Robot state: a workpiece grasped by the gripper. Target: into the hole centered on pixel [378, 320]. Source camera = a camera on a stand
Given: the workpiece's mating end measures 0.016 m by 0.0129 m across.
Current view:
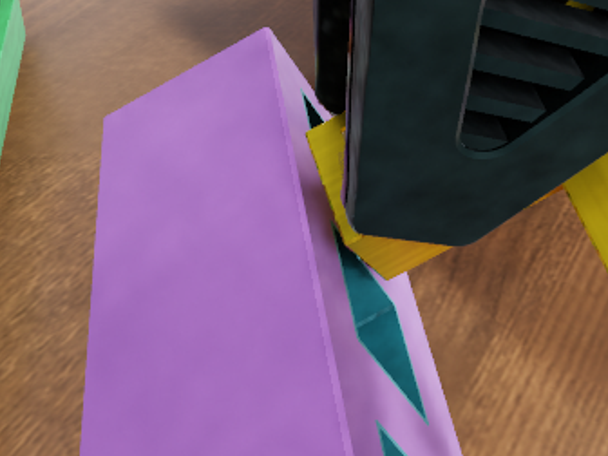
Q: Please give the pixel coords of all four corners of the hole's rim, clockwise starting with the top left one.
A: (333,225), (394,305), (426,420), (358,337)
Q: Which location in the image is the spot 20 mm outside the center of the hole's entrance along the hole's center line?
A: (526,238)
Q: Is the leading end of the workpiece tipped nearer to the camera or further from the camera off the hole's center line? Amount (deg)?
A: Further, 1°
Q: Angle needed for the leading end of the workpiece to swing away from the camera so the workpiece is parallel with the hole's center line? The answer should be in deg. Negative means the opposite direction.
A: -1
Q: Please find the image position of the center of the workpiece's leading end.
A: (345,207)
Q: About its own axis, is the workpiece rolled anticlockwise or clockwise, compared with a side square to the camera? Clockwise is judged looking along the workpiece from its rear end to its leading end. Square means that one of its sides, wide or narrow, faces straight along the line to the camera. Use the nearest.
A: Clockwise
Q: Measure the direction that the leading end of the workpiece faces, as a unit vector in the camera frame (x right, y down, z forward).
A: [-0.88, 0.47, 0.04]
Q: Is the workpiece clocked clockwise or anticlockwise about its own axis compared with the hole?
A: Anticlockwise
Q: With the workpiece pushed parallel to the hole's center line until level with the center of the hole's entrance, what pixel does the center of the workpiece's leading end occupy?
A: (322,220)
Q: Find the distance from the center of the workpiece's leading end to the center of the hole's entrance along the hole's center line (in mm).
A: 3.0 mm
